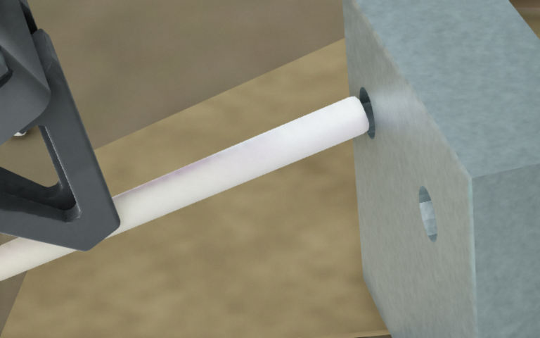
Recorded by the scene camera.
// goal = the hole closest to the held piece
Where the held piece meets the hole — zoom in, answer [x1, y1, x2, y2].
[210, 30, 400, 220]
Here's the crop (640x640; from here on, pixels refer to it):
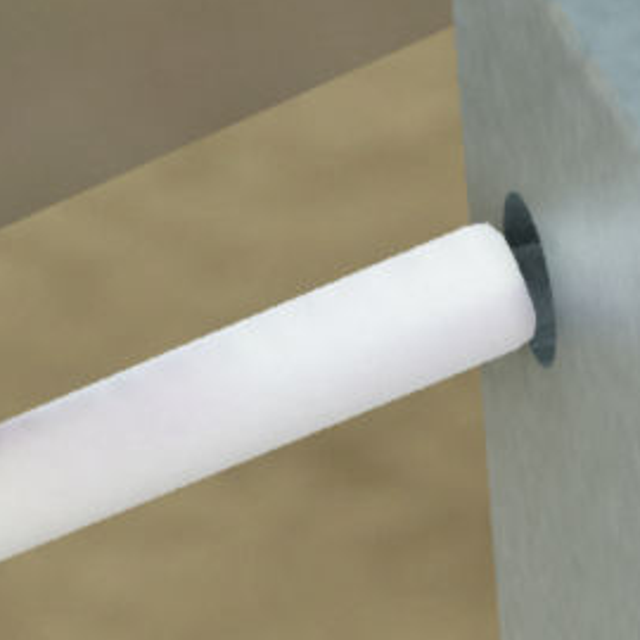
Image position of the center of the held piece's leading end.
[518, 276]
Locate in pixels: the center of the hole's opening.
[529, 279]
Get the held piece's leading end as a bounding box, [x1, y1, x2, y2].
[493, 218, 542, 334]
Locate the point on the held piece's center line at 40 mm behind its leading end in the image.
[107, 447]
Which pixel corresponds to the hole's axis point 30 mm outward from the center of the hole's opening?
[208, 345]
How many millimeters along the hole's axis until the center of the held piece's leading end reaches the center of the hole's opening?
1.4 mm
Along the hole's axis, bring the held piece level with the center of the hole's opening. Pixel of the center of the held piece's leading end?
[532, 273]
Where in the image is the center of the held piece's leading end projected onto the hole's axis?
[514, 282]
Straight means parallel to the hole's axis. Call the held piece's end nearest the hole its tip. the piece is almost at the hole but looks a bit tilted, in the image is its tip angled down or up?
its tip is angled up.
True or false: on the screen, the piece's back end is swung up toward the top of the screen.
False
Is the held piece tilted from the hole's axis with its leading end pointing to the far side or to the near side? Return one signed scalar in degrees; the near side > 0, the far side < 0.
7
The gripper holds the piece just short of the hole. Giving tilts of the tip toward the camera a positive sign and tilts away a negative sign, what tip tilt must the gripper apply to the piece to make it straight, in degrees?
-7°
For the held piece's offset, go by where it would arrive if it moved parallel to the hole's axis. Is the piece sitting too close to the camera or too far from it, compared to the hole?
Too close
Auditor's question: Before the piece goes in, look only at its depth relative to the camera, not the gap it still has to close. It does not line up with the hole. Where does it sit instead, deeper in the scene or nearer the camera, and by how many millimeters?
Nearer the camera, 1.8 mm
